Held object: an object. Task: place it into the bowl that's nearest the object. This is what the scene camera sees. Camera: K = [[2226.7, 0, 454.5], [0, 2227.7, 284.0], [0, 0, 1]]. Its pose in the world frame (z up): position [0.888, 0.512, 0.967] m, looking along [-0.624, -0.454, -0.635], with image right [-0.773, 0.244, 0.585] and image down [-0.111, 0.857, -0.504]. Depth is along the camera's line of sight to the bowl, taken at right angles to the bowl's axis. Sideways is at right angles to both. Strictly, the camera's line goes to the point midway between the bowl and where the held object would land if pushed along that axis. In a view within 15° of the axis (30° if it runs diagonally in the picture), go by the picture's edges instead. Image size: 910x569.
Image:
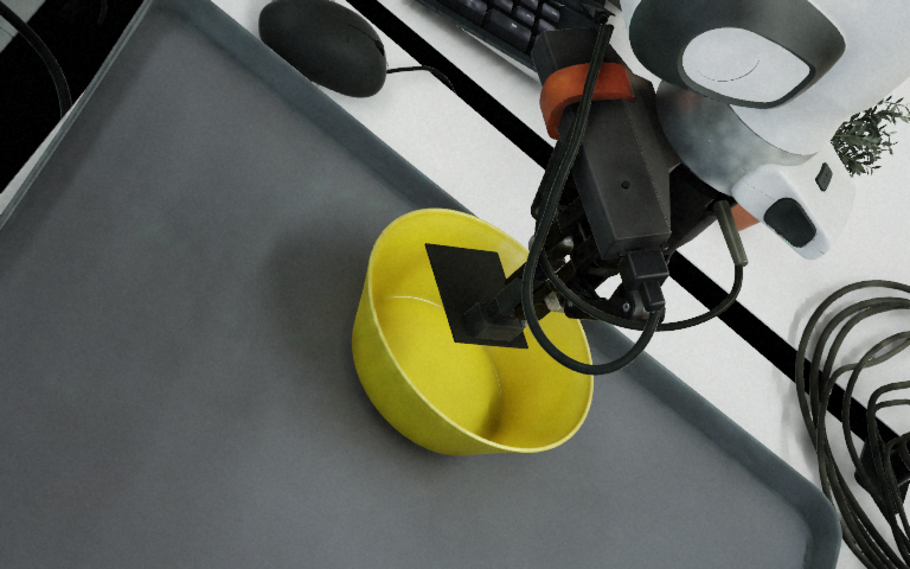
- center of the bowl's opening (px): [484, 326]
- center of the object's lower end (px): [475, 297]
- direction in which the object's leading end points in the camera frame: [-0.59, 0.50, 0.63]
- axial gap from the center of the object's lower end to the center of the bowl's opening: 0.009 m
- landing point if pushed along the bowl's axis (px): [467, 304]

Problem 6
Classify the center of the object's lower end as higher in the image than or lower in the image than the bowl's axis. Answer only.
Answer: higher

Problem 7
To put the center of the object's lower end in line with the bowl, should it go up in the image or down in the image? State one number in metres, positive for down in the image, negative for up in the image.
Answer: 0.018

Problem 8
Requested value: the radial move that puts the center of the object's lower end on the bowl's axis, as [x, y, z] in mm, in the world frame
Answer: [-9.1, 15.1, 0.0]

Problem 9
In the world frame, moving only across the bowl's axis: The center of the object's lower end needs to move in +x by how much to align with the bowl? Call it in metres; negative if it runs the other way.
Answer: -0.009

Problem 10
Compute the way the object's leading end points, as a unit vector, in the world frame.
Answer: [0.01, -0.01, -1.00]

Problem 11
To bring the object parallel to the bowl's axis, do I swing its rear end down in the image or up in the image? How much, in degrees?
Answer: up, 1°
